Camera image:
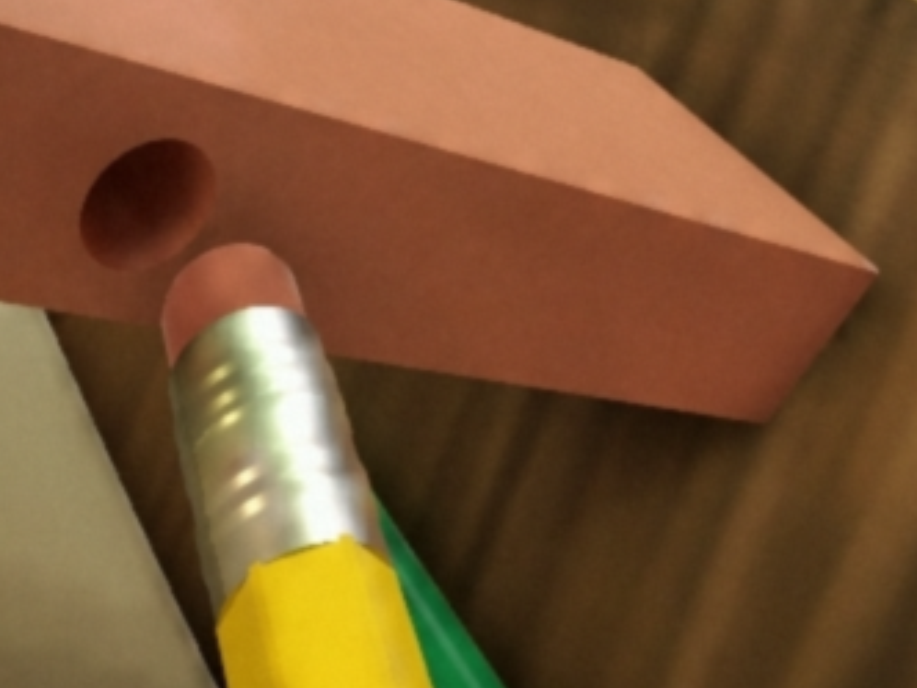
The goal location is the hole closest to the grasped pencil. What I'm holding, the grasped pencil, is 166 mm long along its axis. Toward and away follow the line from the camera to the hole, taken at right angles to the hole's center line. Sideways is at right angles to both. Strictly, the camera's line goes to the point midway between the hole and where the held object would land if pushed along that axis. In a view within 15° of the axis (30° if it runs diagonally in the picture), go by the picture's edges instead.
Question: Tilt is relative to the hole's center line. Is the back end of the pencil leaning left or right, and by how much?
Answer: Left, 12°

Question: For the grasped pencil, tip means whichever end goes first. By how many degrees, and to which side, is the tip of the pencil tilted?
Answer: 12° to the right

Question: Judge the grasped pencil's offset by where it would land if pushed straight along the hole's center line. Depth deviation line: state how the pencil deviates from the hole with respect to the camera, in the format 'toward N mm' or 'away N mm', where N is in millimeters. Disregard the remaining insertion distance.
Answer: toward 2.4 mm
